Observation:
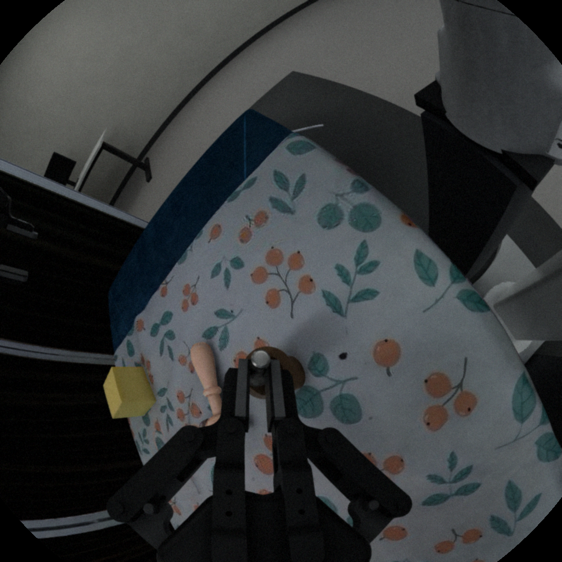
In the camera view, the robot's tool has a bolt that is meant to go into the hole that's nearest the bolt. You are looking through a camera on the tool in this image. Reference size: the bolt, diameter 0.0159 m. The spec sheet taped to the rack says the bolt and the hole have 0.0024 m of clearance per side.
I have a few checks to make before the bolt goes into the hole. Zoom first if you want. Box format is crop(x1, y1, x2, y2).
crop(180, 320, 290, 430)
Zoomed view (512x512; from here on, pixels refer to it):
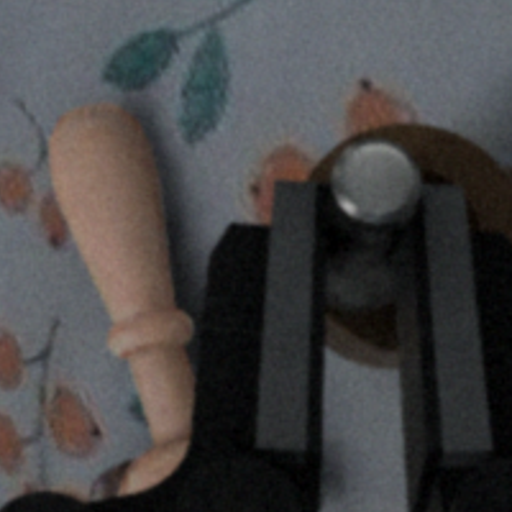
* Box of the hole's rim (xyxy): [342, 168, 480, 302]
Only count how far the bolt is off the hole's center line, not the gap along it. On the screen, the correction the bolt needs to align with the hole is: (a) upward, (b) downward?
(a) upward
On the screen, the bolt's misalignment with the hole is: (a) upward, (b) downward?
(b) downward
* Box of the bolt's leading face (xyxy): [300, 208, 409, 313]
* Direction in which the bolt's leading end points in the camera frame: [-0.14, 0.53, 0.83]
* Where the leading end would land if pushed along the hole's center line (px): (354, 262)
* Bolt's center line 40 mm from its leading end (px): (371, 198)
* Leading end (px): (355, 260)
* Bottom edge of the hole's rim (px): (410, 302)
